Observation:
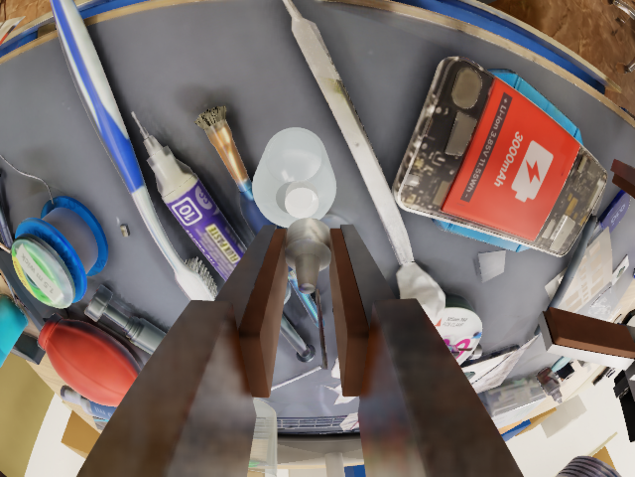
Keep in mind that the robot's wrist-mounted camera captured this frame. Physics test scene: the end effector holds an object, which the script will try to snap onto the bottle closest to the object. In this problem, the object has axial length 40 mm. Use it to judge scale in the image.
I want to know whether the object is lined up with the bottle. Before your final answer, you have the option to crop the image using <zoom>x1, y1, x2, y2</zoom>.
<zoom>170, 110, 390, 330</zoom>
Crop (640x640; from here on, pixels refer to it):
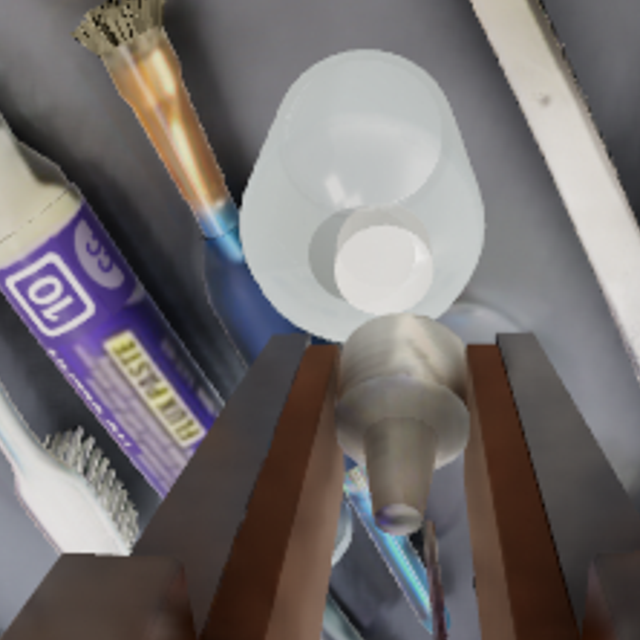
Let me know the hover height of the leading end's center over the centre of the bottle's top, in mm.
3 mm
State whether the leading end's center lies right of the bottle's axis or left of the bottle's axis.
right
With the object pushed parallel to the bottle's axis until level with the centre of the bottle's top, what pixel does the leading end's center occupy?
(403, 351)
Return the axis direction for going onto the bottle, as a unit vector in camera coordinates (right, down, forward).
[-0.07, -0.53, 0.85]
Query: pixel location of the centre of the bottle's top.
(384, 271)
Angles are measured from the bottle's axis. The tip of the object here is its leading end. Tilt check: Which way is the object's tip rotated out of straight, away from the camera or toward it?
The tip is rotated 9° toward the camera.
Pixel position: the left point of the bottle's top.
(334, 275)
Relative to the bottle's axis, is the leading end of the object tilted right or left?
right
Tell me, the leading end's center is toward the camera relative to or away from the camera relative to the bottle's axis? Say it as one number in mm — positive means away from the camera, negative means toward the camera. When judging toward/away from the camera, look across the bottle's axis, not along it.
9
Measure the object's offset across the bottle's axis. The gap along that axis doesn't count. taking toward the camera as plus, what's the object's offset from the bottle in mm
-9 mm
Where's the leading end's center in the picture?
(404, 364)
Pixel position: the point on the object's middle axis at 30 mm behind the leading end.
(393, 624)
